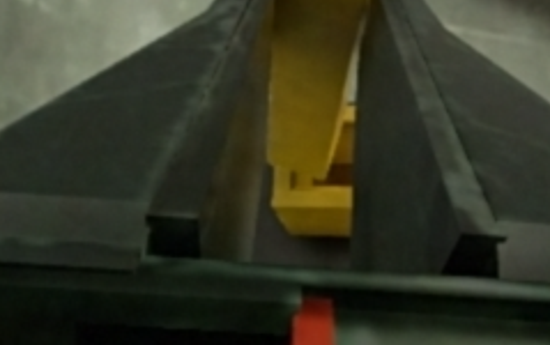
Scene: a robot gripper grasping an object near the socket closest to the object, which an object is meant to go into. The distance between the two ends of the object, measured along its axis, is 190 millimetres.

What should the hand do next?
Tilt the object's rear end 11° to the left, pivoting on its bottom. Twist it 15° anticlockwise, as seen from its rear end. Move the object 5.0 mm to the right and 2.1 mm toward the viewer. Then guide it straight in.

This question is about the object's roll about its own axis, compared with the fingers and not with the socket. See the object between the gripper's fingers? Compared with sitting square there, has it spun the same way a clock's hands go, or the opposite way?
It has spun the same way as a clock's hands, by 14°.

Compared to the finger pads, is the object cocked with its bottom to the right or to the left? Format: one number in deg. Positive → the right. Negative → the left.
0

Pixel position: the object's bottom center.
(304, 149)

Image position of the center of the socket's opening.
(328, 155)

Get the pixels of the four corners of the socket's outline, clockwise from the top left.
(295, 122), (364, 122), (362, 189), (291, 188)

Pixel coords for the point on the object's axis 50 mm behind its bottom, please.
(318, 47)

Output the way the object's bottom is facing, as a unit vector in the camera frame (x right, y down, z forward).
[-0.04, 0.41, 0.91]

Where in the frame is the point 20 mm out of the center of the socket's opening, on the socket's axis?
(319, 127)

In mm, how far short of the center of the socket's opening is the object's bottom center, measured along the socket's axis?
3.7 mm

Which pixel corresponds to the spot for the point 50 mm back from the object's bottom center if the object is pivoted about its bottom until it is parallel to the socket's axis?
(269, 62)

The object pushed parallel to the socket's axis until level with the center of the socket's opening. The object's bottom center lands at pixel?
(305, 154)
